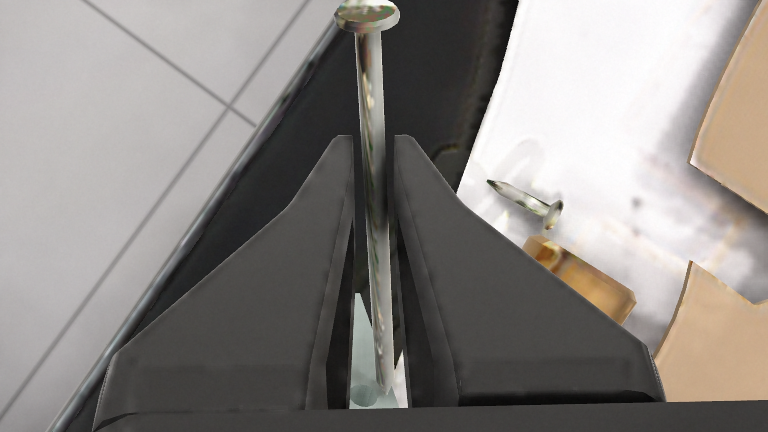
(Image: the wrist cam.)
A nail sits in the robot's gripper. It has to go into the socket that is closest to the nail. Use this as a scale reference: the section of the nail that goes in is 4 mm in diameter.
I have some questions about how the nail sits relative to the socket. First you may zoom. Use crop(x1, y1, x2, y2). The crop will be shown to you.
crop(330, 292, 470, 432)
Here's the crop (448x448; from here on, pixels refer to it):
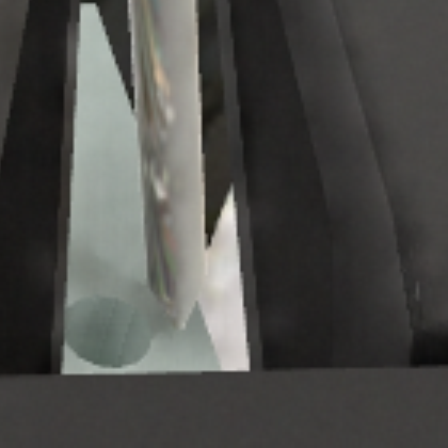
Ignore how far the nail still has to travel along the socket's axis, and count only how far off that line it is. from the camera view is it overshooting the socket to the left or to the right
to the right
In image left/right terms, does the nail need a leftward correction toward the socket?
Yes
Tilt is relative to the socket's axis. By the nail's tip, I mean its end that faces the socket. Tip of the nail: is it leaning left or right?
Right.
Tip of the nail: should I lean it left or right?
Left.
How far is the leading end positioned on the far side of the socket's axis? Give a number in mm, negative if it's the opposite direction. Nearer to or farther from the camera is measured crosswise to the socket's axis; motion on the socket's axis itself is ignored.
1.9
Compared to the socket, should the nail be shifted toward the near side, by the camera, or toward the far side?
Toward the near side, 1.9 mm.
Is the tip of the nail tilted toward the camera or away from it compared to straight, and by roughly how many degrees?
Away from the camera, 4°
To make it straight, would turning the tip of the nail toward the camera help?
Yes
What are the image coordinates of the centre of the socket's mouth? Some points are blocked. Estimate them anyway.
[106, 331]
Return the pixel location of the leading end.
[178, 325]
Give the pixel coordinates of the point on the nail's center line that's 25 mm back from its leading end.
[165, 54]
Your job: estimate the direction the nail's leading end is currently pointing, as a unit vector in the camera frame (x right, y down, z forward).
[0.03, 0.79, 0.62]
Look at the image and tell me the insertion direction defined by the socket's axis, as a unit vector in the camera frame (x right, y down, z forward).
[-0.21, 0.78, 0.59]
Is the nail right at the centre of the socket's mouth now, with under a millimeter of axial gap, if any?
yes
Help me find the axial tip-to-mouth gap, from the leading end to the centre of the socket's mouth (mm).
0.6 mm
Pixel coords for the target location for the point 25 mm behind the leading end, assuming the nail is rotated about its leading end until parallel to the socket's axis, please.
[264, 56]
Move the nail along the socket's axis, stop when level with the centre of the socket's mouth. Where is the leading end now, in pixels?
[176, 331]
